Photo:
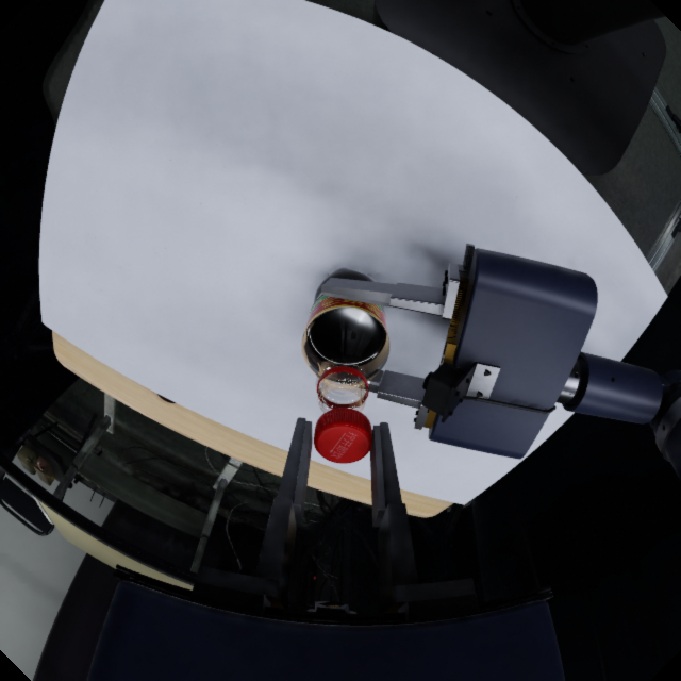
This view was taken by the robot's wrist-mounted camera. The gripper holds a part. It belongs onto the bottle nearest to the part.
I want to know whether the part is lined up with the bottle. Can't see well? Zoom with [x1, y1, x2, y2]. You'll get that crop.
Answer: [310, 380, 420, 490]
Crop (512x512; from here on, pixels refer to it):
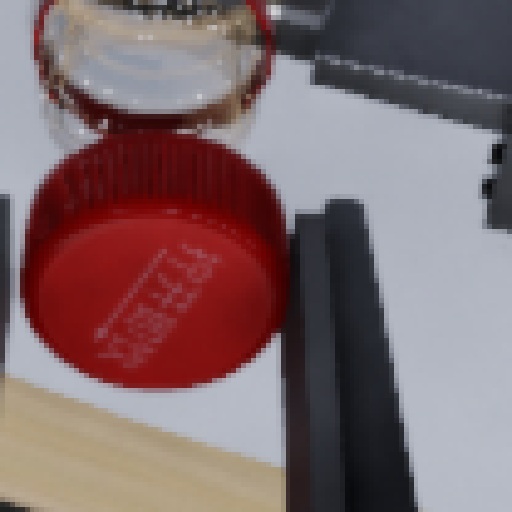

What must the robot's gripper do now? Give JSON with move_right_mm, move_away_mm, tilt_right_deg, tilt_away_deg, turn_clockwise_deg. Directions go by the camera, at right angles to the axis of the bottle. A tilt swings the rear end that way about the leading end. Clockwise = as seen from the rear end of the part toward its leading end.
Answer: {"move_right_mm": -1.7, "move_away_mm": -5.7, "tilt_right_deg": -1, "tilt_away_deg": 6, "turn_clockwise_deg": 0}
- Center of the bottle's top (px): [148, 117]
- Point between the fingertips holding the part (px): [149, 253]
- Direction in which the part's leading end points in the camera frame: [0.03, -0.42, 0.91]
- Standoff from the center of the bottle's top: 0.0131 m
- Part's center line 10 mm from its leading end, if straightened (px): [153, 297]
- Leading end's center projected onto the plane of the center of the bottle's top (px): [161, 152]
